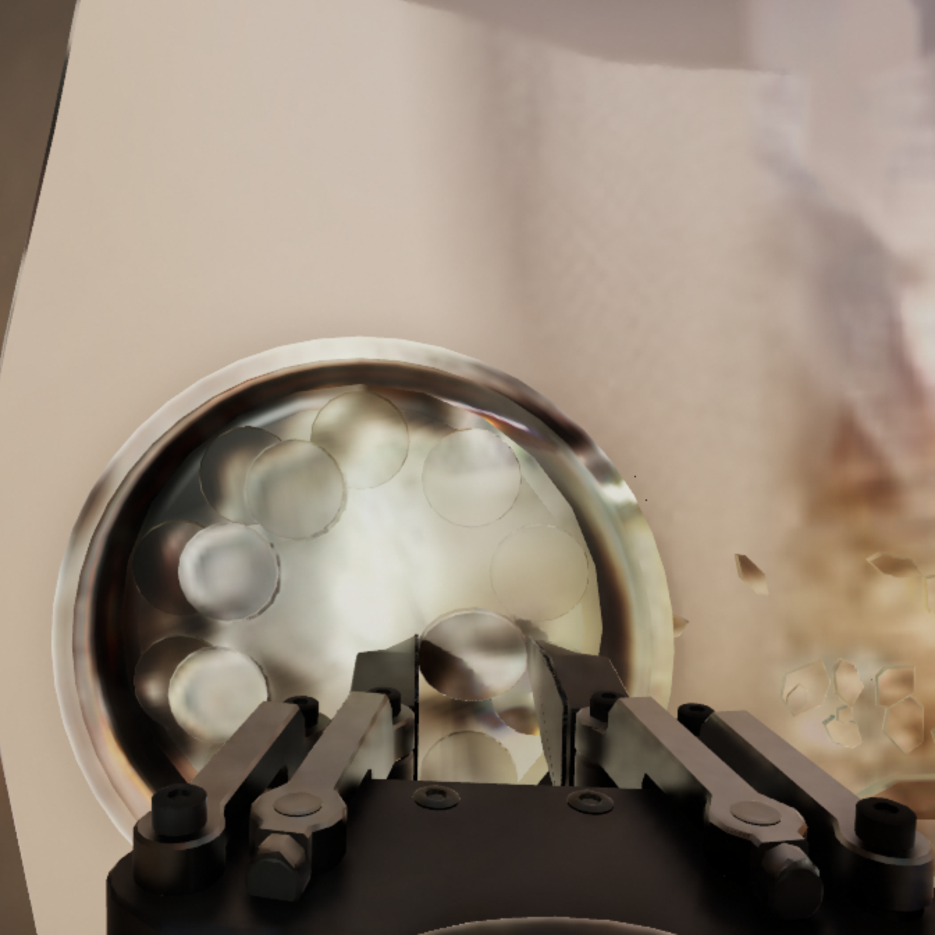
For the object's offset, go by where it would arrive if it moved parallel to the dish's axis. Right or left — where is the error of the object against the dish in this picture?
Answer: Right
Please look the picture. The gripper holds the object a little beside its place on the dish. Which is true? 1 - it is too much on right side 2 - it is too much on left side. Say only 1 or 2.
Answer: 1
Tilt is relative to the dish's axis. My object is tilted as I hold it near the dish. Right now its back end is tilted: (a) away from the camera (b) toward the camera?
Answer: a
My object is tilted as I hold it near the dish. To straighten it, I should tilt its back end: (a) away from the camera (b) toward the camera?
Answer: b
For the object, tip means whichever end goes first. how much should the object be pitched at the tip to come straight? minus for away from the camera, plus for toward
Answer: -21°
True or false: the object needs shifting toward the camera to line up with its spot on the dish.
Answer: False
